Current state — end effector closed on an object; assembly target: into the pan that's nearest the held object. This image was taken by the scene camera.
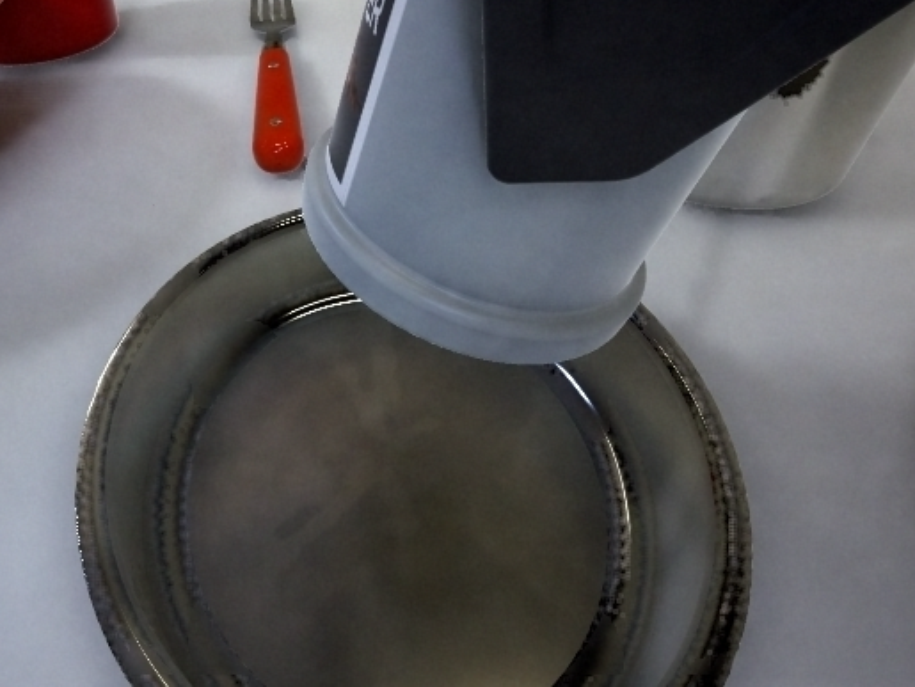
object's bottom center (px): [460, 227]
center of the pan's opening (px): [396, 378]
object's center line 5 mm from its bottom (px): [472, 200]
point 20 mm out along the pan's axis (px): [401, 292]
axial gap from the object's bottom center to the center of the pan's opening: 27 mm
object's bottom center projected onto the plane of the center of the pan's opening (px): [444, 348]
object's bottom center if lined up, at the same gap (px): [404, 255]
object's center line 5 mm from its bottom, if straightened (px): [464, 199]
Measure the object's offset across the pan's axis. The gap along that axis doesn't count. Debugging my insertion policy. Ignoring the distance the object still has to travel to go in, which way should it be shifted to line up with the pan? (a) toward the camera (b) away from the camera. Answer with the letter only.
a
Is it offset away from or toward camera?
Away
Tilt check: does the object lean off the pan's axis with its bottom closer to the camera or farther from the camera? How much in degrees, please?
farther, 0.3°
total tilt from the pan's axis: 12.6°
